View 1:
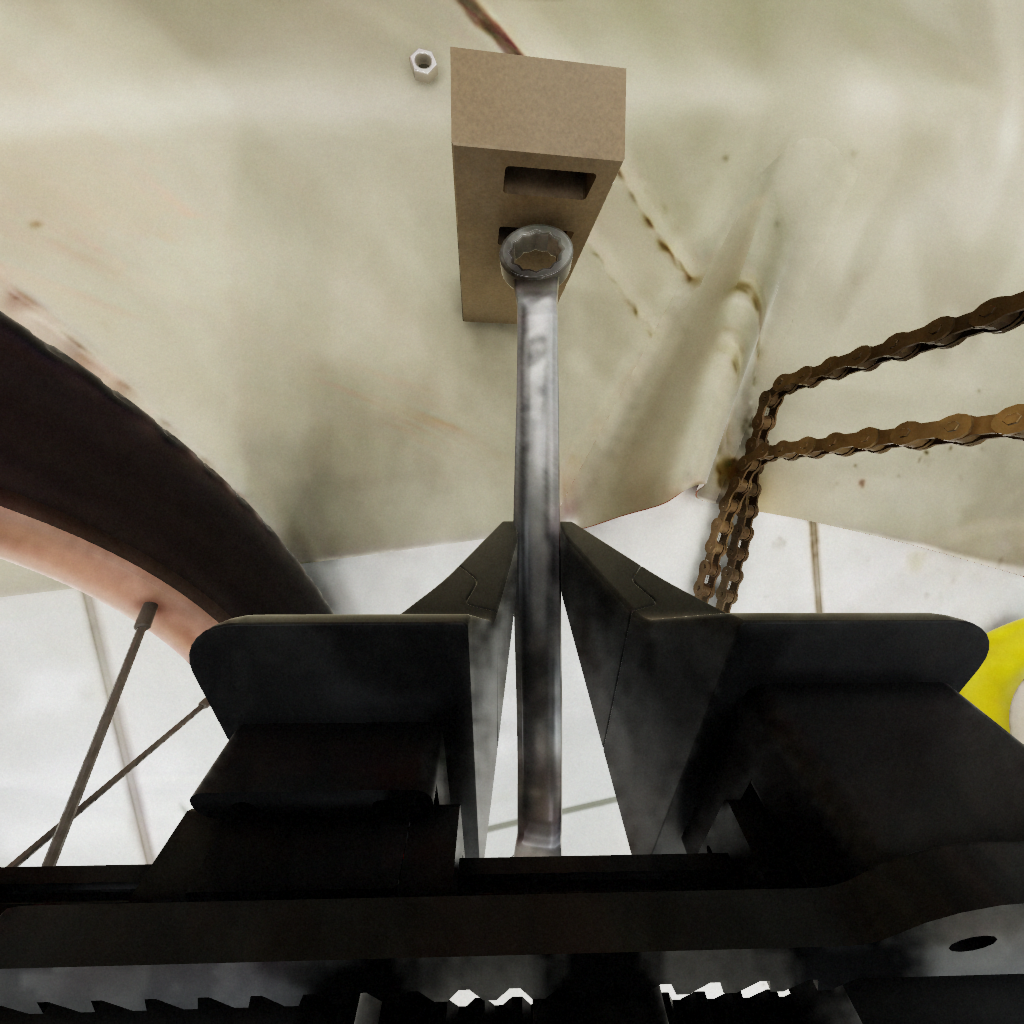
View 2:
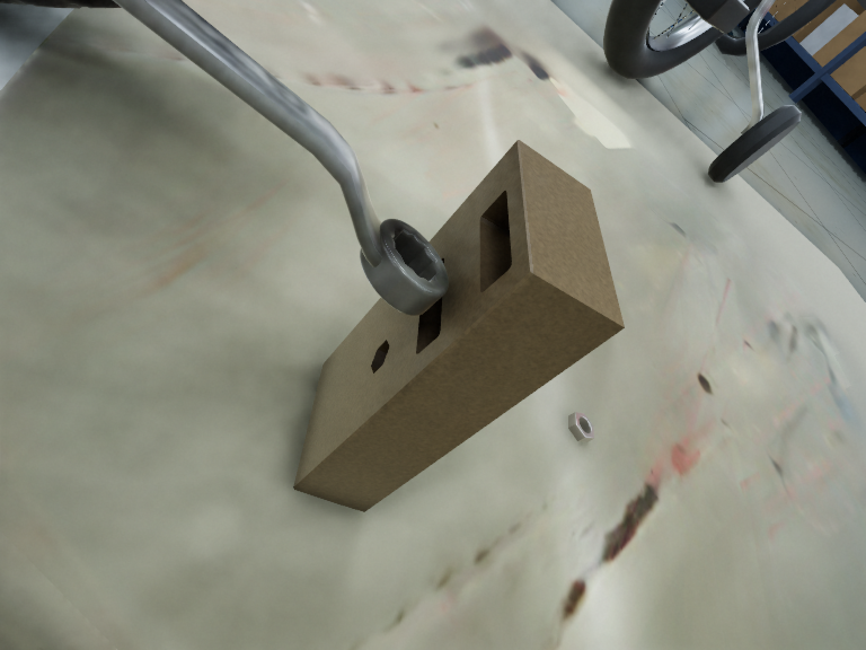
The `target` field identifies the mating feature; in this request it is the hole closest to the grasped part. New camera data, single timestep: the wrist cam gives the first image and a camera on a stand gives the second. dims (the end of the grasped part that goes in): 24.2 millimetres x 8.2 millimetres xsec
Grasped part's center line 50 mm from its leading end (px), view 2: [238, 145]
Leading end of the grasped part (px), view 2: [438, 290]

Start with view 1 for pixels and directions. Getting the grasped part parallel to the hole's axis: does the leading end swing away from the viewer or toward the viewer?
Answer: Toward

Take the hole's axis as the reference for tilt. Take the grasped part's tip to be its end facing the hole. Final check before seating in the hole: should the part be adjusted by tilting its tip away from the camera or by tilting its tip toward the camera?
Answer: It should be adjusted by tilting its tip 8° toward the camera.
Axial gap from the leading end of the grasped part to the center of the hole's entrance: 0.9 mm

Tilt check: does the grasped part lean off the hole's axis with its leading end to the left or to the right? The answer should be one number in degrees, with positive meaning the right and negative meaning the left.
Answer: 0
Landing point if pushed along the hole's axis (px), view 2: [441, 291]
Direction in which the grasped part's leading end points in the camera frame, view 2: [0.74, 0.50, 0.45]
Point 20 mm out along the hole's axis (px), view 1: [534, 297]

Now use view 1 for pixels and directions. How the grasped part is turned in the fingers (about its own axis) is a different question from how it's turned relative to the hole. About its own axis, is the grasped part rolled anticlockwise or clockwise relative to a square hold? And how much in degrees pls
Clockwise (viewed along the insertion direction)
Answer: Anticlockwise, 6°
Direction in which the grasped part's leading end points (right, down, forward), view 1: [0.00, -1.00, 0.08]
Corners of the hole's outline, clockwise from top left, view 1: [499, 226], [574, 231], [567, 249], [497, 244]
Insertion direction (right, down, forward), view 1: [0.00, -1.00, -0.07]

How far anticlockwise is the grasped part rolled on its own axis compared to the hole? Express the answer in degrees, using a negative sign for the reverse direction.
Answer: 11

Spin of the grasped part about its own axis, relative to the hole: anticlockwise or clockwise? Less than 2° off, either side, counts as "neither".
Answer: Anticlockwise
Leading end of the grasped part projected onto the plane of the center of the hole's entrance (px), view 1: [535, 229]
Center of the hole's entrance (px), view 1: [535, 238]

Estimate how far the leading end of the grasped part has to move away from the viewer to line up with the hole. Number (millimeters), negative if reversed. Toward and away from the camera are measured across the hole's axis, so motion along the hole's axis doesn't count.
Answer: 4.3

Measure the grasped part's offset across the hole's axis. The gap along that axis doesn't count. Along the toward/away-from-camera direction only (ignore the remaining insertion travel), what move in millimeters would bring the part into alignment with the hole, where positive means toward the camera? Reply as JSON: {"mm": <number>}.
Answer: {"mm": -4.3}
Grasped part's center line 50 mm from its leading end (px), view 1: [535, 376]
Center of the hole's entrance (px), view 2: [430, 304]
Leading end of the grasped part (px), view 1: [535, 232]
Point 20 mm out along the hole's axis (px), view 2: [353, 264]
